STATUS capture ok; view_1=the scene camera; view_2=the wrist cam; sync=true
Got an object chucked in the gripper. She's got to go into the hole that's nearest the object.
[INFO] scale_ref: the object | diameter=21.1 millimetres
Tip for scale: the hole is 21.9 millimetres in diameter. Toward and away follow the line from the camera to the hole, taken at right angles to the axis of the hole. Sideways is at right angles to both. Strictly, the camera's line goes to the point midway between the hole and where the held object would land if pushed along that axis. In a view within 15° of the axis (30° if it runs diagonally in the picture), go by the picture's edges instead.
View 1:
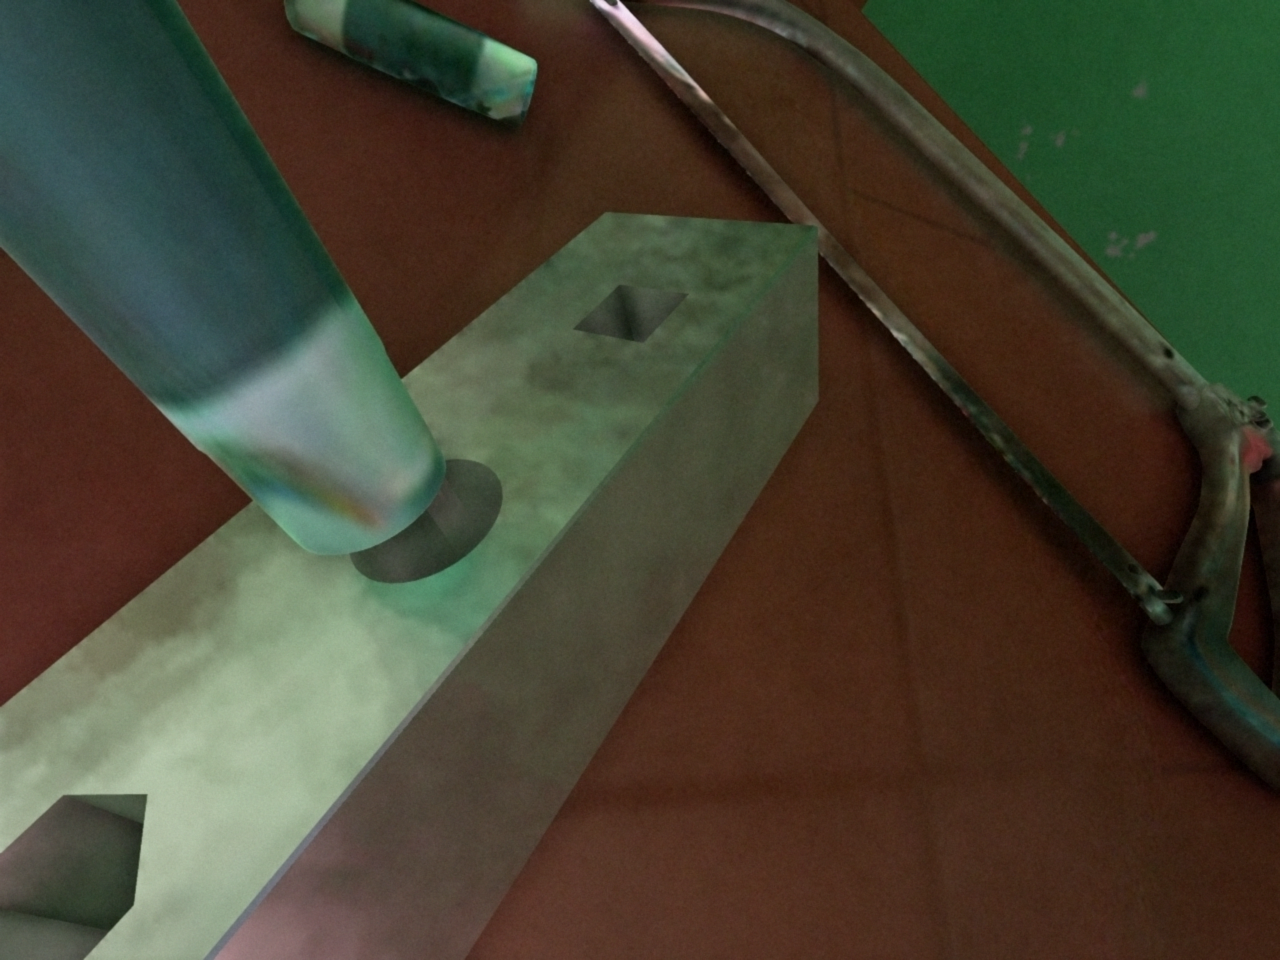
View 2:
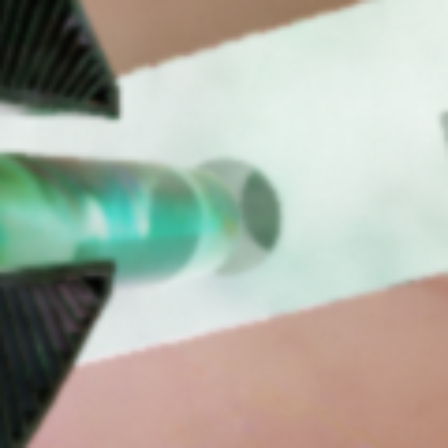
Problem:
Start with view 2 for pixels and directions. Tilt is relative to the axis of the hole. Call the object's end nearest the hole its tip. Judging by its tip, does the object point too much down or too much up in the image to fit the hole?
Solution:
down

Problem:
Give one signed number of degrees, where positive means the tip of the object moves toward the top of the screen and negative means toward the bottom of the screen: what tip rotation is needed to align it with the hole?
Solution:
3

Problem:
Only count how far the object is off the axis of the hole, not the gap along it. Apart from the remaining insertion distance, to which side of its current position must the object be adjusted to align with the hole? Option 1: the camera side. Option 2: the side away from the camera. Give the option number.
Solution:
1
